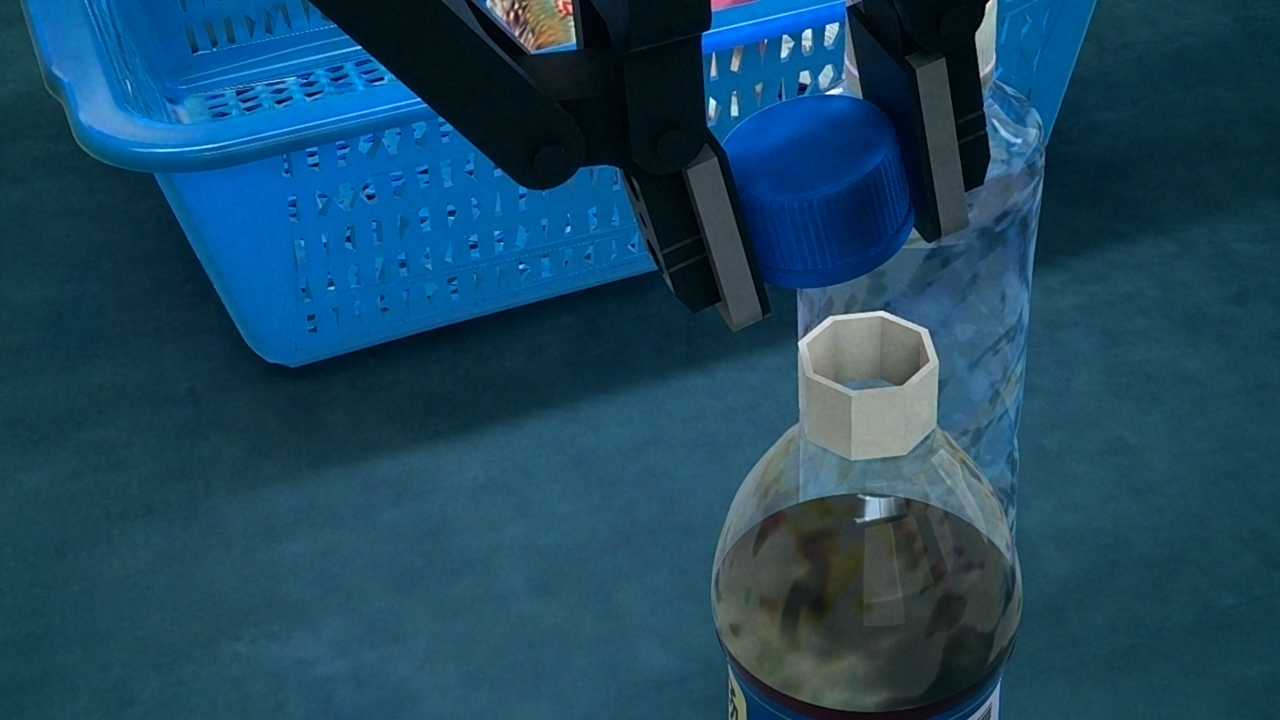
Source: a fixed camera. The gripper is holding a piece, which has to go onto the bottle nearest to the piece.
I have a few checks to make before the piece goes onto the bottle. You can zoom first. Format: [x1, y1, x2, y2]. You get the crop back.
[690, 20, 1140, 470]
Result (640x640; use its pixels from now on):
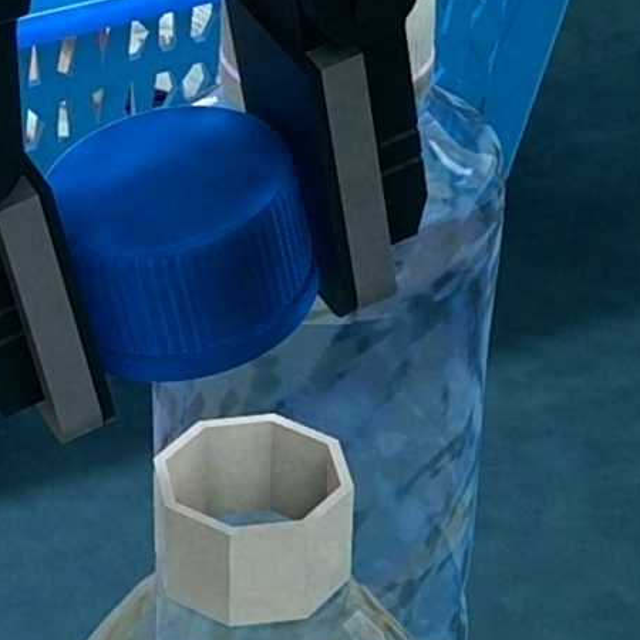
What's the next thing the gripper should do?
Swing the piece's tail end 10° right and 4° away from the camera, pivoting on its leading end. Move the piece 7.5 mm right and 3.9 mm away from the camera. Then guide it straight on.
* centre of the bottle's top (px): [252, 472]
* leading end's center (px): [189, 298]
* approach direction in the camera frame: [0.06, 0.79, 0.61]
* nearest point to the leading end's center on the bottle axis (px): [254, 279]
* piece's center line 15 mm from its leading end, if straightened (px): [189, 189]
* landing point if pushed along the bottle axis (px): [191, 491]
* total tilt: 11°
